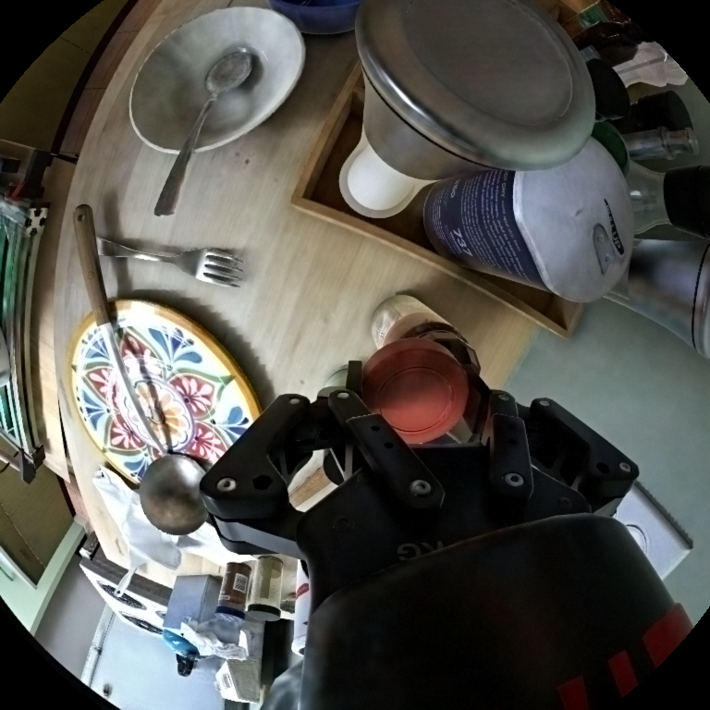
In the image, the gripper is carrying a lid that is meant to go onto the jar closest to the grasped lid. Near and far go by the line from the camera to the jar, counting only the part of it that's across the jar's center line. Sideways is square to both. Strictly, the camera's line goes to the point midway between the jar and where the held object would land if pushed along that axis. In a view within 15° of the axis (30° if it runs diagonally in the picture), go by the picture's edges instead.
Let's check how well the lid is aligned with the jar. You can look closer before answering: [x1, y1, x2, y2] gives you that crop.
[260, 230, 530, 500]
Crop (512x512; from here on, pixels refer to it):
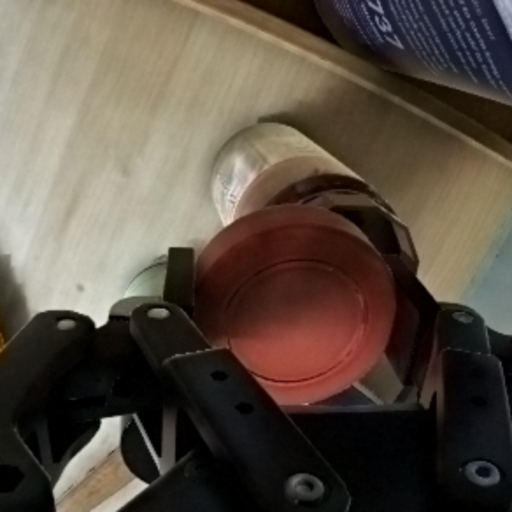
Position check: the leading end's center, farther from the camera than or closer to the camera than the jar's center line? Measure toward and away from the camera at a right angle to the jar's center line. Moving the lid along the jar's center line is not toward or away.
Closer
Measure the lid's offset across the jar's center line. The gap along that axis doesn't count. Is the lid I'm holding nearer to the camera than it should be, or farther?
It's nearer than it should be.
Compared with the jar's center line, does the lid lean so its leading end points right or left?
Right
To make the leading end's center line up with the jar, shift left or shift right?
Right
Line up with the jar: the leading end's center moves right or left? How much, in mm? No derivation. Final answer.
17 mm right
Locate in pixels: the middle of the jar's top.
x=346, y=281
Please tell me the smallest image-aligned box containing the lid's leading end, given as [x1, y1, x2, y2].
[187, 203, 381, 376]
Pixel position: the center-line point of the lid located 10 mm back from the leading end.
x=292, y=316
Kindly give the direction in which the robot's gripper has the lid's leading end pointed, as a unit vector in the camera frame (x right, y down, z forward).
[0.00, -0.40, 0.91]
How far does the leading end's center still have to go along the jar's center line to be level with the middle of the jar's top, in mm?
9 mm
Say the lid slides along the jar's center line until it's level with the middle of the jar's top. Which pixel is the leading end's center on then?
x=279, y=282
